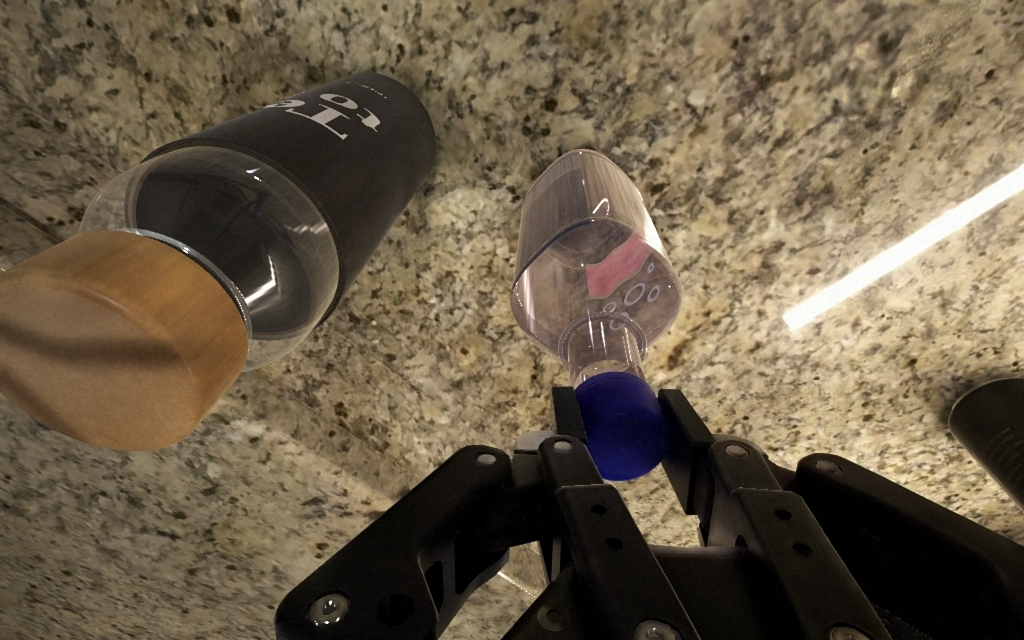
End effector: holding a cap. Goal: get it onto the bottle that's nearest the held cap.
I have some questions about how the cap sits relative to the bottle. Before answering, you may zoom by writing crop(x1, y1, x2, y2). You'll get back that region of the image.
crop(510, 290, 680, 460)
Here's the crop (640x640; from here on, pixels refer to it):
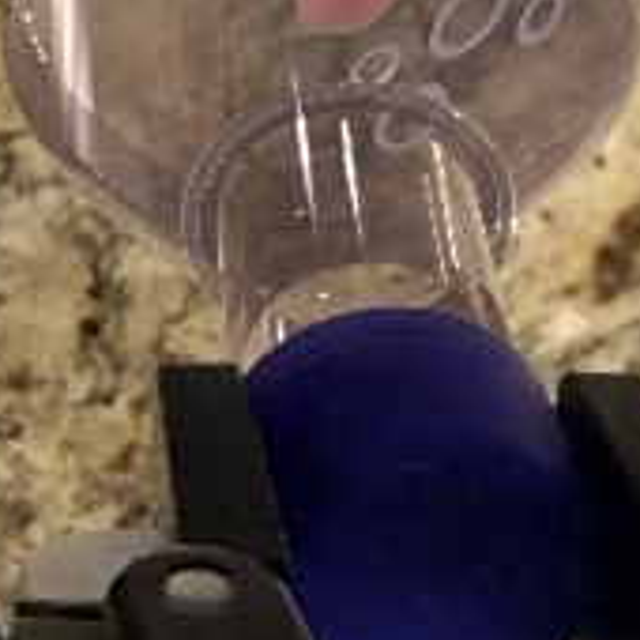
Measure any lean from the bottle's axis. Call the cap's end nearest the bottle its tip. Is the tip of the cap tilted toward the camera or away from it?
away
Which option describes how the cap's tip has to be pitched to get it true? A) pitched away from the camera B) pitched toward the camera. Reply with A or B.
B
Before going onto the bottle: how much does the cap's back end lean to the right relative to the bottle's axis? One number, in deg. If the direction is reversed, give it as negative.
3.4
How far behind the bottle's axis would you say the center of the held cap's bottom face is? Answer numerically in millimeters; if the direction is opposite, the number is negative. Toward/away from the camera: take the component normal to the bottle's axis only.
6
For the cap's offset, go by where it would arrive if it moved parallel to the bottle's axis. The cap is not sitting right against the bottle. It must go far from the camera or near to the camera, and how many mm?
Near to the camera, by 6 mm.
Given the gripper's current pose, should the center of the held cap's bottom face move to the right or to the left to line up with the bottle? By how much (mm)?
0 mm
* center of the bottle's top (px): (367, 360)
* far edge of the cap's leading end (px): (404, 580)
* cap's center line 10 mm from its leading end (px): (401, 521)
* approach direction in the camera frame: [0.06, -0.53, 0.84]
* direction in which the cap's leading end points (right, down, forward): [0.02, -0.44, 0.90]
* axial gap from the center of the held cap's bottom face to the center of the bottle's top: 5 mm
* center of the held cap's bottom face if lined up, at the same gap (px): (373, 400)
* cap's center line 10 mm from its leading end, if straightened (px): (395, 530)
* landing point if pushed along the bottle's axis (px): (377, 409)
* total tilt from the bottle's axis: 6.3 degrees
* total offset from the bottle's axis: 6 mm
